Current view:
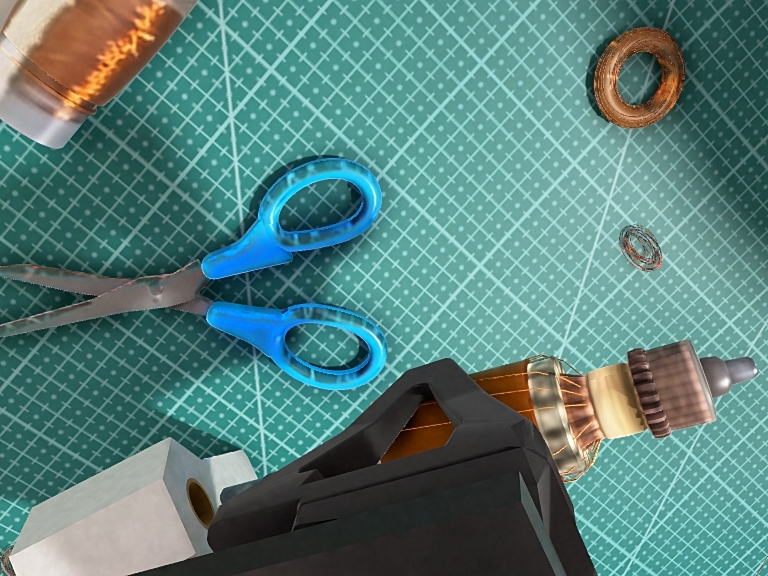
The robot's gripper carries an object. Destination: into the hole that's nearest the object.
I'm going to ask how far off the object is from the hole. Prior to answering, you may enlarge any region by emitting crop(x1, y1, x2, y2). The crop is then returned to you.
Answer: crop(140, 450, 240, 550)
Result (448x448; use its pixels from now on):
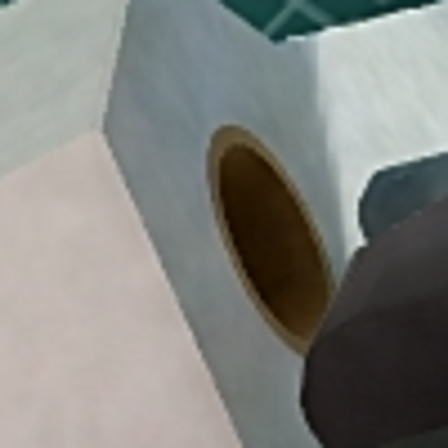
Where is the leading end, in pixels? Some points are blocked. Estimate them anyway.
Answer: (379,218)
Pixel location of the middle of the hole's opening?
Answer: (274,241)
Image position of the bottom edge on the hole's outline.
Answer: (318,339)
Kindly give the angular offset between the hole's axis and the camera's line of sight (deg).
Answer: 70°
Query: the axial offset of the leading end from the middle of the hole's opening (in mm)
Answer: 5.9 mm
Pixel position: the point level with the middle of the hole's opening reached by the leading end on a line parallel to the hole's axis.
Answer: (302,258)
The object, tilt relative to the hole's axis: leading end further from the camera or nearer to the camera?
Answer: further
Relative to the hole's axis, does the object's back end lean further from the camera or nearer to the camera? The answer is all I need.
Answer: nearer
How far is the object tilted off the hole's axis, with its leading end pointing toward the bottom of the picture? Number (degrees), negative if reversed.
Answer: -11
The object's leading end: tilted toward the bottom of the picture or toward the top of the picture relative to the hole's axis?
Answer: up
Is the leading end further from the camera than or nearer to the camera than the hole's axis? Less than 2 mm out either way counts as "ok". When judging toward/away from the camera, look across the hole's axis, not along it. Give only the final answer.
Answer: further
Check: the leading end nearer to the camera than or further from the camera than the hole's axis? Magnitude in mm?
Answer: further, 3.5 mm
